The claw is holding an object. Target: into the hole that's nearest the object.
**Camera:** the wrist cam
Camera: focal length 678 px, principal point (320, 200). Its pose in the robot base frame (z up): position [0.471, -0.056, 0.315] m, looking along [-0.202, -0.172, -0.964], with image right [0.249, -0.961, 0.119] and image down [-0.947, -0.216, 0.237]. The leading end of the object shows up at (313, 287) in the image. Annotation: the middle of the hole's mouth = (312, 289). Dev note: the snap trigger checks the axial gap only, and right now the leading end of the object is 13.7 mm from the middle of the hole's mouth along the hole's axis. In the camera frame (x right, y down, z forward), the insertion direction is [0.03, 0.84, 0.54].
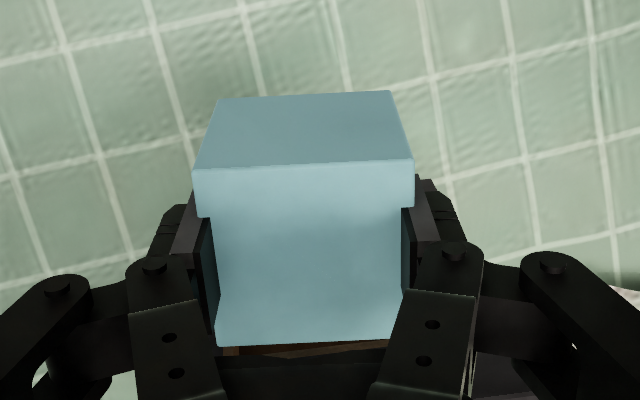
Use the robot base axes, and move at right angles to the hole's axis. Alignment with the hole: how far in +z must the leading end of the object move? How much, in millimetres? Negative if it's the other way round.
-15

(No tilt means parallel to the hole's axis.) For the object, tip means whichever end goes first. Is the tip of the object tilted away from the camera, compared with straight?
No

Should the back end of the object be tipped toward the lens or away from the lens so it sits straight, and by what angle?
Toward the lens, 5°

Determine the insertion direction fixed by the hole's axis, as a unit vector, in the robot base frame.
[-0.90, -0.30, -0.31]

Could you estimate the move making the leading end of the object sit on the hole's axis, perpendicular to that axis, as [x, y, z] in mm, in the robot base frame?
[4.9, 0.6, -14.8]

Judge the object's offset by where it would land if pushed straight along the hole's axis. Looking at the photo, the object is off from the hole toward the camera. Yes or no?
Yes

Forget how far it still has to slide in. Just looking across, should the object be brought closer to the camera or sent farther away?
farther away

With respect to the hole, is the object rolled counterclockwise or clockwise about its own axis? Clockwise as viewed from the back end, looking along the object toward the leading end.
Clockwise

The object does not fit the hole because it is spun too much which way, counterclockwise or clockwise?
clockwise

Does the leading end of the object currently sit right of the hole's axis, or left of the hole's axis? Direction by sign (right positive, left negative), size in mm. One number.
0

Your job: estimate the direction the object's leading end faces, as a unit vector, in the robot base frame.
[-0.92, -0.32, -0.23]
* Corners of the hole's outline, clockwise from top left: (228, 250), (375, 234), (412, 336), (233, 358)
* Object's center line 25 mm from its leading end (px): (309, 212)
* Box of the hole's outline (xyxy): [228, 234, 412, 358]
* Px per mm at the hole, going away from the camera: 2.0
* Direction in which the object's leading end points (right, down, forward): [0.05, 0.89, 0.46]
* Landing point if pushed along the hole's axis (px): (315, 322)
